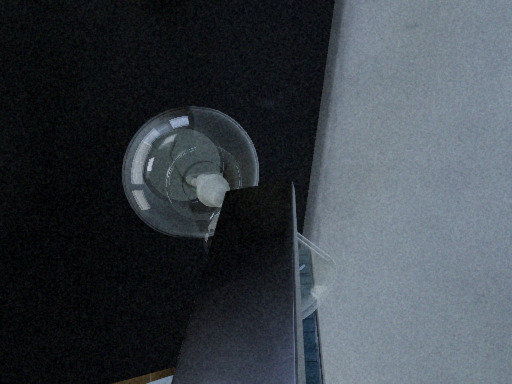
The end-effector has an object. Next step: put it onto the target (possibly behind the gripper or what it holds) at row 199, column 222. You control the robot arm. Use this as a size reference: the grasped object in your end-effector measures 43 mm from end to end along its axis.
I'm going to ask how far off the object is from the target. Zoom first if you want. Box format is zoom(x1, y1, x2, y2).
zoom(190, 170, 340, 320)
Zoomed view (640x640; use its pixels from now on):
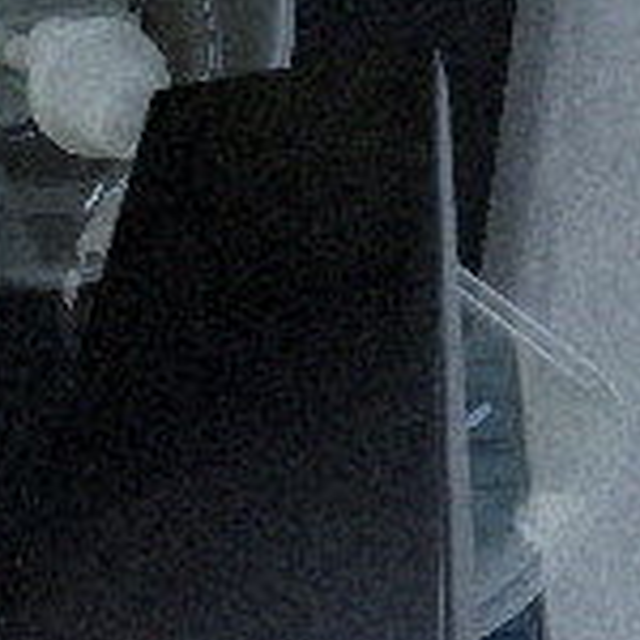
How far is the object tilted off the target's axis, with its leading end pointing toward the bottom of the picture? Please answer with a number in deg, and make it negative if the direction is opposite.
-11
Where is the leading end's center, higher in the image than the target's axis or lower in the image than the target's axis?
Lower
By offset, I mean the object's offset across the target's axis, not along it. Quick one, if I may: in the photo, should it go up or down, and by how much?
Up, 4.6 mm
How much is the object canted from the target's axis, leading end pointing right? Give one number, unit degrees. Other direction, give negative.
-12
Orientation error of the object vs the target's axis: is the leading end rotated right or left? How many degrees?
12° left
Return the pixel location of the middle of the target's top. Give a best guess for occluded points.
(140, 123)
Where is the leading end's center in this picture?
(218, 243)
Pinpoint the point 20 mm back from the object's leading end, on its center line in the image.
(345, 362)
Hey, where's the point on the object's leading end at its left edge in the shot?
(51, 295)
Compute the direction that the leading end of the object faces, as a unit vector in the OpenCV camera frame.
[-0.57, -0.40, 0.71]
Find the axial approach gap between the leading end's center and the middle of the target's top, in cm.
2.68
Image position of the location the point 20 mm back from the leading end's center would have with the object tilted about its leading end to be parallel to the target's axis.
(306, 332)
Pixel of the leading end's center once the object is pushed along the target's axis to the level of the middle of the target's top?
(136, 162)
